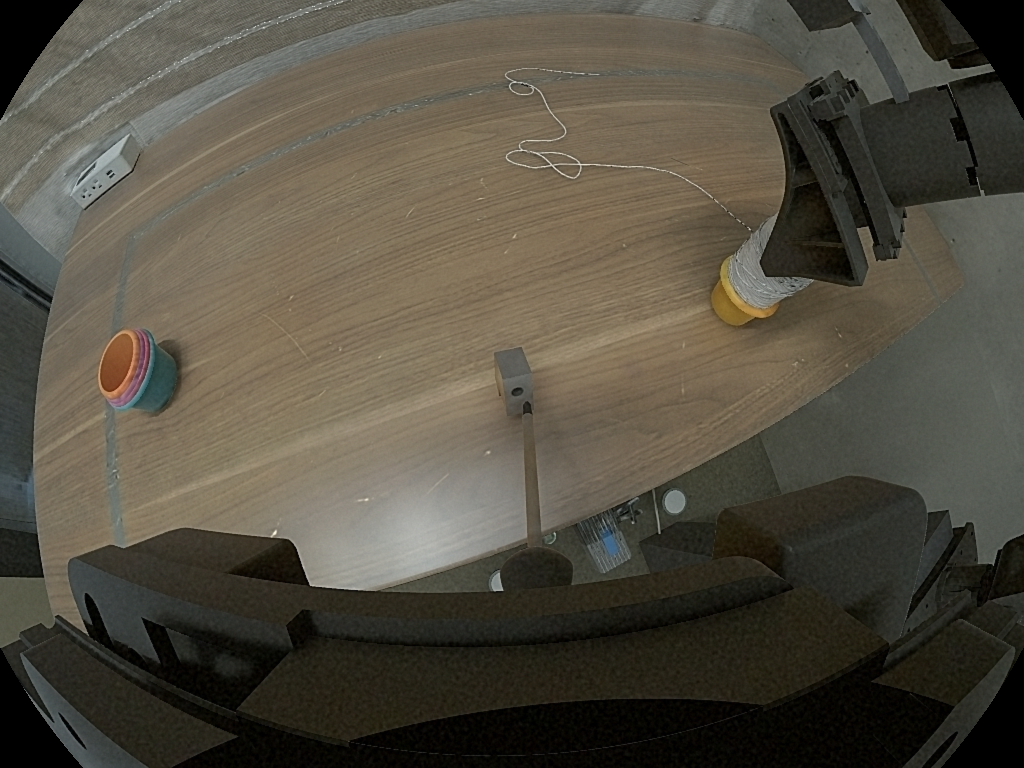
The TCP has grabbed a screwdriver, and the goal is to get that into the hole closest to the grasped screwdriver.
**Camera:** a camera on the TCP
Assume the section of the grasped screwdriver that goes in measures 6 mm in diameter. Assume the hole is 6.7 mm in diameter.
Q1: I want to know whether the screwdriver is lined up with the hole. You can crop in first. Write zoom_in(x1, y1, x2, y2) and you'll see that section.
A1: zoom_in(480, 350, 580, 450)
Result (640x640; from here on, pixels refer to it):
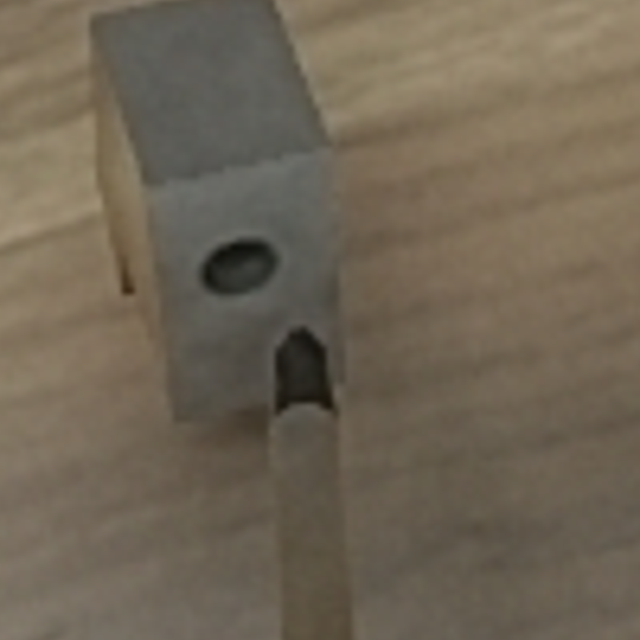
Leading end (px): (299, 333)
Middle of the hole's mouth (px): (238, 267)
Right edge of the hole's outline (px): (274, 255)
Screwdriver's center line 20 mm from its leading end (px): (307, 475)
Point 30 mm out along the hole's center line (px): (327, 524)
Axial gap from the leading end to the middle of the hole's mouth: 3 mm
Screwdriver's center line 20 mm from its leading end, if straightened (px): (359, 499)
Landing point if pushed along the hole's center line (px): (292, 312)
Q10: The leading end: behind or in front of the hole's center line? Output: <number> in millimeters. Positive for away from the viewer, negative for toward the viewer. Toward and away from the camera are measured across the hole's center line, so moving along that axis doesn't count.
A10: +8
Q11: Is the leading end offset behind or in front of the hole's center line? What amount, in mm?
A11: 8 mm behind
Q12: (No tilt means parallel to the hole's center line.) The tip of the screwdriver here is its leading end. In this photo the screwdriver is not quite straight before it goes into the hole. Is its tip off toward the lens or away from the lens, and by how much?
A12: Away from the lens, 13°
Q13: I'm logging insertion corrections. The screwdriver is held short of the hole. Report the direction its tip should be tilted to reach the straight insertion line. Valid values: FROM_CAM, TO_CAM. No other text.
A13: TO_CAM
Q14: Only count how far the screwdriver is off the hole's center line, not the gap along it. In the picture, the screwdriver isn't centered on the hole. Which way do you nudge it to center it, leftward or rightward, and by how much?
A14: Leftward, 3 mm
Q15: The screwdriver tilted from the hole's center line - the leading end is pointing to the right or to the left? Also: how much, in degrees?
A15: 10° right
